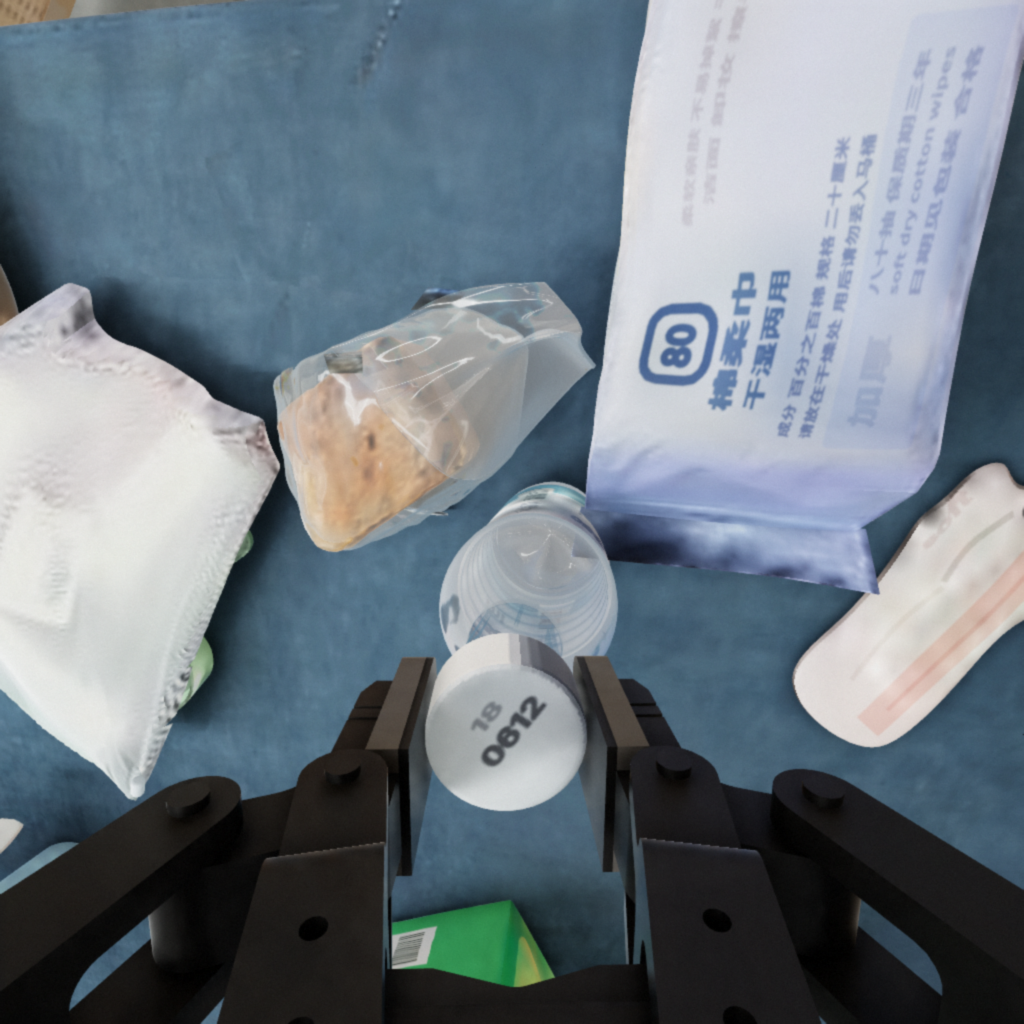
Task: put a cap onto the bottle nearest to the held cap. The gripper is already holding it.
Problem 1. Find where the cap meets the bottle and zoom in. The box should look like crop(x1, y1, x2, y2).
crop(360, 540, 630, 810)
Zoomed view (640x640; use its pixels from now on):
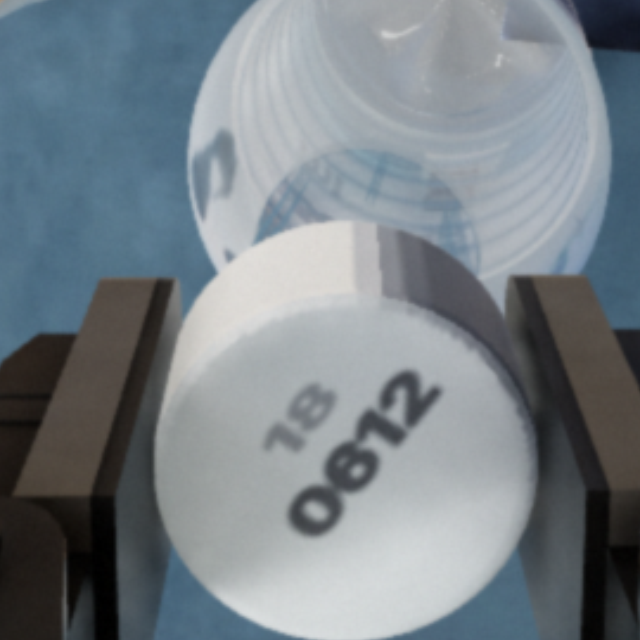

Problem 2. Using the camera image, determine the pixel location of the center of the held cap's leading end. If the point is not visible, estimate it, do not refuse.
(344, 375)

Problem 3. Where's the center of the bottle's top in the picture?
(349, 306)

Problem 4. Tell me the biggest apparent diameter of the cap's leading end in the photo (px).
341

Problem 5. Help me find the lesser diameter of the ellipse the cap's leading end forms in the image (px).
312

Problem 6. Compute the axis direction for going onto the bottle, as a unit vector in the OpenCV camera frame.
[0.14, -0.19, 0.97]

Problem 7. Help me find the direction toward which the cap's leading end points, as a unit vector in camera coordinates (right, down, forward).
[-0.02, -0.19, 0.98]

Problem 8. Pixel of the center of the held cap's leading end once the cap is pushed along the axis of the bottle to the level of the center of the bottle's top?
(375, 273)

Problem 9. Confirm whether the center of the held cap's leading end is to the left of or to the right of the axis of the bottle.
Right

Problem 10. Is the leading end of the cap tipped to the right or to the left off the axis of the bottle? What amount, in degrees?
9 deg left

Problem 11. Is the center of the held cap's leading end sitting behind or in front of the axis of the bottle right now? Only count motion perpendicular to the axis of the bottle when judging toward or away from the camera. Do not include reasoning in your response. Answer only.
In front

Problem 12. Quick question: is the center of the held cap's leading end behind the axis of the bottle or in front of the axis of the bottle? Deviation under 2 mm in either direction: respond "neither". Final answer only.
In front
